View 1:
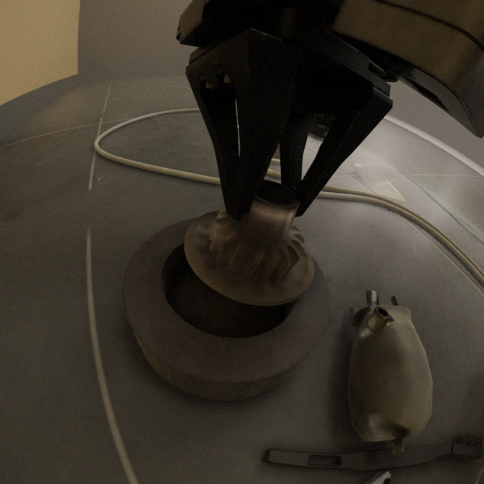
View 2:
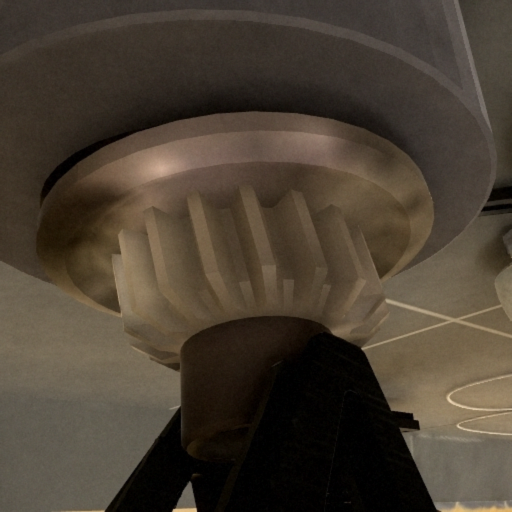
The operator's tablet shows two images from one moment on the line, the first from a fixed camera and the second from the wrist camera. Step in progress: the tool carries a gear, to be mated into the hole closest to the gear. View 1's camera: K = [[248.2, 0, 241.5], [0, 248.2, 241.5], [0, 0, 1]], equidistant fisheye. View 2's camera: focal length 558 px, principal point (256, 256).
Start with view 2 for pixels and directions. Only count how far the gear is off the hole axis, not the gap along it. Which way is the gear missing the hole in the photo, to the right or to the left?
It's missing it to the right.

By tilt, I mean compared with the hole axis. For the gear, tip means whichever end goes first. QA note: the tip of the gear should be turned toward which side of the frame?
Right

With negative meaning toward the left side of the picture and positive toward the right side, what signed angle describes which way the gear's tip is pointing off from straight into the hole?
-4°

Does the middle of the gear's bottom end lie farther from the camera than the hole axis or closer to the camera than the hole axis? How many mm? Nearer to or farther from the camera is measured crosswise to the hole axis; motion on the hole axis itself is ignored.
14.9 mm closer

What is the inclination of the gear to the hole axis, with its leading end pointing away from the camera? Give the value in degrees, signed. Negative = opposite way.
4

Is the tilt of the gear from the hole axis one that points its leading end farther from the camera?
Yes
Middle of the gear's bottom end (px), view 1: (249, 254)
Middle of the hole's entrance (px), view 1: (229, 276)
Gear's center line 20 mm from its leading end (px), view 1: (258, 229)
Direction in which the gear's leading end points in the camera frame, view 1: [-0.24, 0.75, 0.61]
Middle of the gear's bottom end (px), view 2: (237, 232)
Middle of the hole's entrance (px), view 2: (219, 225)
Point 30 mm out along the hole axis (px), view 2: (220, 341)
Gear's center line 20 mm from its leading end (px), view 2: (247, 316)
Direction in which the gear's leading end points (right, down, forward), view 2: [-0.11, -0.87, 0.48]
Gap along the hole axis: 9.9 mm
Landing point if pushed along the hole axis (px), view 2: (237, 194)
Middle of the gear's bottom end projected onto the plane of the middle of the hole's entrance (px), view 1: (246, 265)
